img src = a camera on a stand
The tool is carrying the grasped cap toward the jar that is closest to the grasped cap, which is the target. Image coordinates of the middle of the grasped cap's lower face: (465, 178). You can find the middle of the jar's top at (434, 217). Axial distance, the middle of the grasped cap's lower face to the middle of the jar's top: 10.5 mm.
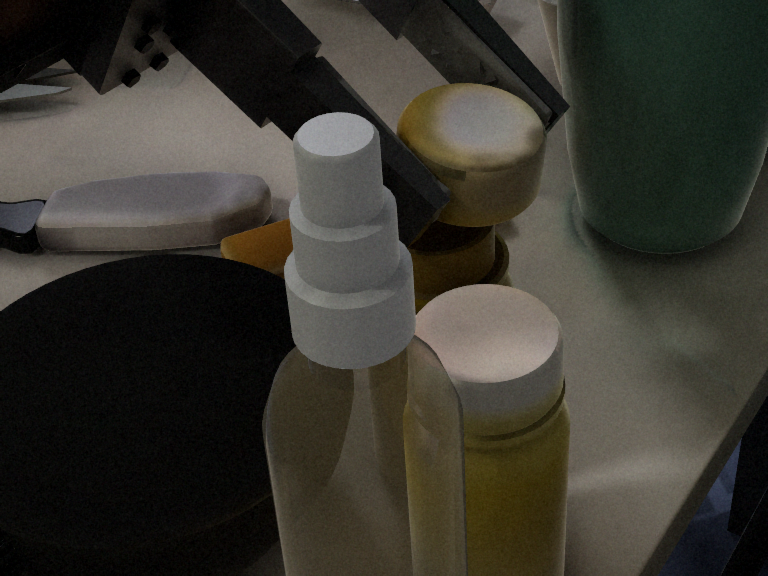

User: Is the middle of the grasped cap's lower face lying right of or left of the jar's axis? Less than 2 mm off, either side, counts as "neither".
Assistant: right

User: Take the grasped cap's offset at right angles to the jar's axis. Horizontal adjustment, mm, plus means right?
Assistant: -7 mm

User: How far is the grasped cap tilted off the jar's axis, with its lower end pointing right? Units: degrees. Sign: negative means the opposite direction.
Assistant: -6.9

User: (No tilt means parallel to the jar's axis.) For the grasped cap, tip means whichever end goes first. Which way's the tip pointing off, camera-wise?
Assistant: Away from the camera.

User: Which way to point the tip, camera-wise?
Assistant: Toward the camera.
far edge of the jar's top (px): (433, 181)
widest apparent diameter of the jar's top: 119 px
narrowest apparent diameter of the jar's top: 73 px
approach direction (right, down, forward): [0.06, 0.76, 0.65]
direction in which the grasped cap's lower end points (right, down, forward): [-0.06, 0.70, 0.71]
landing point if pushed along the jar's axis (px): (466, 217)
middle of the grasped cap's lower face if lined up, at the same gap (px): (433, 179)
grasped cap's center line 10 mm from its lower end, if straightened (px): (464, 140)
